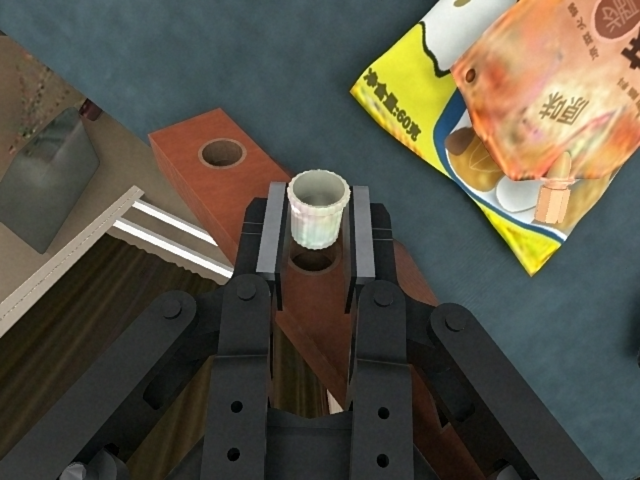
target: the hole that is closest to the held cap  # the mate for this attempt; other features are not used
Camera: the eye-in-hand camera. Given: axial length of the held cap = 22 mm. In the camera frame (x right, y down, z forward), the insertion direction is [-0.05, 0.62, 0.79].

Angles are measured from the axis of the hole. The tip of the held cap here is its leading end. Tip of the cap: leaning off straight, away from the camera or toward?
Toward

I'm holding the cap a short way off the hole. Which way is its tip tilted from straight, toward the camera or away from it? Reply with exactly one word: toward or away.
toward

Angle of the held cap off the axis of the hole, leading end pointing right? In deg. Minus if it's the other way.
0

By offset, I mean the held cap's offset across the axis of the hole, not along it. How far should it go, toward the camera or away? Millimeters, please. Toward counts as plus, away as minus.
-1.7 mm

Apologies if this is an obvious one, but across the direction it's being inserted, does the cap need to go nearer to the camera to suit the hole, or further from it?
further

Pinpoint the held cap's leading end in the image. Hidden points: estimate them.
[314, 234]

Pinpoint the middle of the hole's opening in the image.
[312, 251]

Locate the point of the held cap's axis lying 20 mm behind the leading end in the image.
[316, 192]

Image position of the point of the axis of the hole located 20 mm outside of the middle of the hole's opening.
[314, 216]

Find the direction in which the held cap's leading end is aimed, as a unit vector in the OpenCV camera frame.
[-0.04, 0.66, 0.75]

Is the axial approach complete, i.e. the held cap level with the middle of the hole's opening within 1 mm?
No

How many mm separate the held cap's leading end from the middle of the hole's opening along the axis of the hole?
12.5 mm

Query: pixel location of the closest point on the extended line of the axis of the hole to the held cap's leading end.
[313, 230]

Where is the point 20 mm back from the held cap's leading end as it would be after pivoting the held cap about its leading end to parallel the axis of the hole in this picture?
[316, 195]

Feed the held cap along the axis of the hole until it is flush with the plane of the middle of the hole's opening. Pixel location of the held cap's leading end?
[313, 255]
